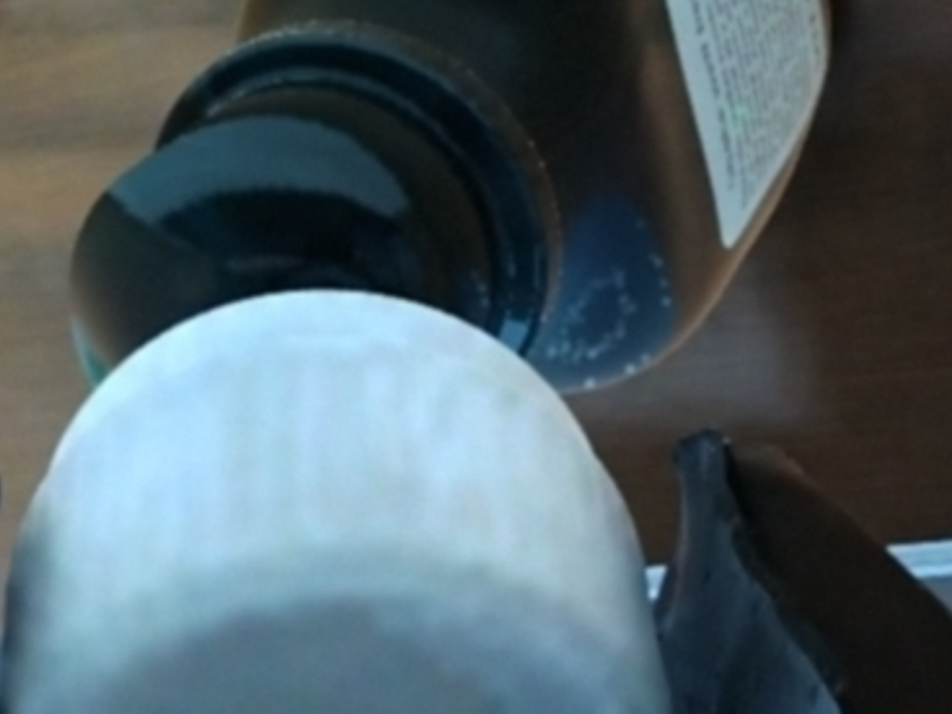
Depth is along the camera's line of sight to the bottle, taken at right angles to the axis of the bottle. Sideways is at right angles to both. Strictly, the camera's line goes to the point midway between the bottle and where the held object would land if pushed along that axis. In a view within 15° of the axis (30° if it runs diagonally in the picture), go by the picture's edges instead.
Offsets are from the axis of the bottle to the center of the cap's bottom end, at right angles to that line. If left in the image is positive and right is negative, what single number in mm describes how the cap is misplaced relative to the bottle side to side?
-11 mm

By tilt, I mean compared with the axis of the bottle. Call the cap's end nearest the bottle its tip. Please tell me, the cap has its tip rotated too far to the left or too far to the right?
Too far to the left.

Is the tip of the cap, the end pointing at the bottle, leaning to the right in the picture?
No
